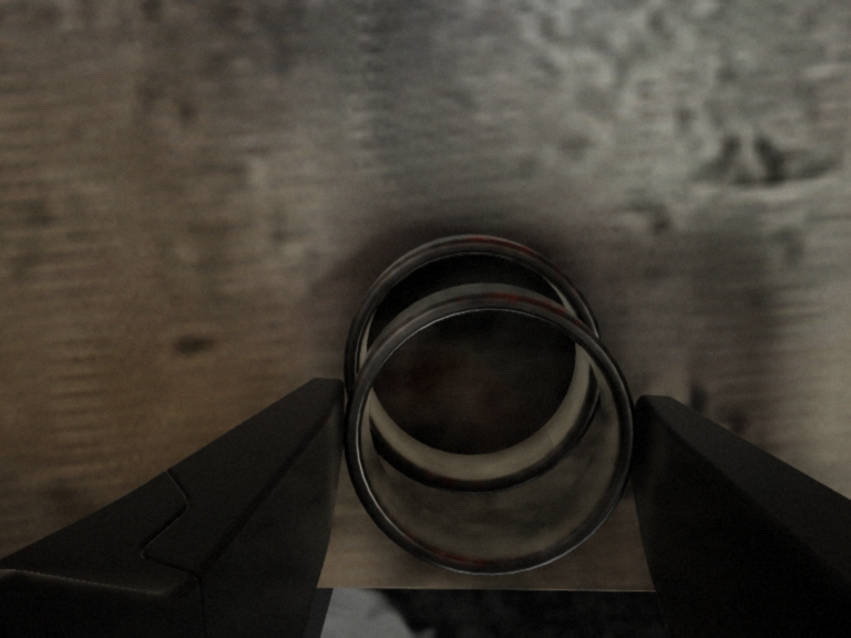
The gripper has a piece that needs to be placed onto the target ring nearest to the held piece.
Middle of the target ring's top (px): [474, 370]
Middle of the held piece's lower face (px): [484, 414]
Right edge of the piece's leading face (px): [617, 414]
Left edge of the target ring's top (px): [341, 369]
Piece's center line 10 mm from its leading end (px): [489, 435]
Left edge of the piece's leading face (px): [351, 413]
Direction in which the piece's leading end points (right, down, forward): [0.01, -0.16, 0.99]

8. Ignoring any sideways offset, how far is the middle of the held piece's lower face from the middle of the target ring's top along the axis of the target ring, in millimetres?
Unclear when looking along the axis: probably 0 to 10 mm. A look from the side would settle it.
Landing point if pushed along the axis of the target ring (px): [483, 410]
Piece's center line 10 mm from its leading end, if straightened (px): [488, 434]

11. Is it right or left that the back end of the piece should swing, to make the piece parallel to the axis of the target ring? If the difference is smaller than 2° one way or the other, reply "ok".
ok

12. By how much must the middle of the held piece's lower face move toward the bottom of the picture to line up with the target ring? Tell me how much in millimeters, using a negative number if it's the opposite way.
-6

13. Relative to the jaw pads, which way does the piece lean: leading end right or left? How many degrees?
0°

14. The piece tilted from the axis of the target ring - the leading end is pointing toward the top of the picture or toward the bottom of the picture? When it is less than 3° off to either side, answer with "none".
none
